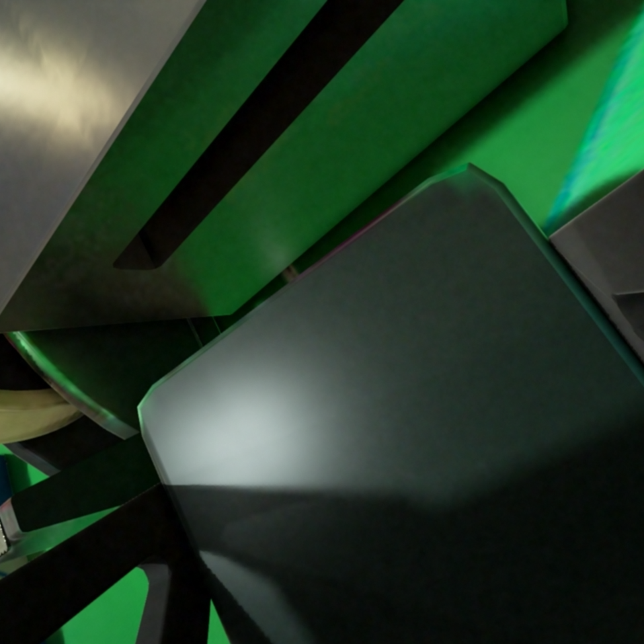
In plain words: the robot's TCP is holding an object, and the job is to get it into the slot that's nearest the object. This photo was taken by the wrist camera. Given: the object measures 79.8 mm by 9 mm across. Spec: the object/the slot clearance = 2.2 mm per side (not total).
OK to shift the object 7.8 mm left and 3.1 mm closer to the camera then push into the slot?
No. That move goes the wrong way. Tilt the object's back end 3.0 degrees farther from the camera, pivoting on its leading end. Turn it 11.5 degrees counterclockwise, as seen from its back end. Move the object 7.8 mm right and 3.1 mm closer to the camera. Then push it straight in.
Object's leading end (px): x=281, y=295
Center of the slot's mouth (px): x=244, y=142
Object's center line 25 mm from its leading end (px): x=347, y=415
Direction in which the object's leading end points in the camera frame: [-0.47, -0.85, 0.25]
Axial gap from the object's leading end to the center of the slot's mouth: 29.0 mm
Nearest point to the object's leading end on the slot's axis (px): x=316, y=269
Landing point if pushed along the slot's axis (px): x=214, y=171
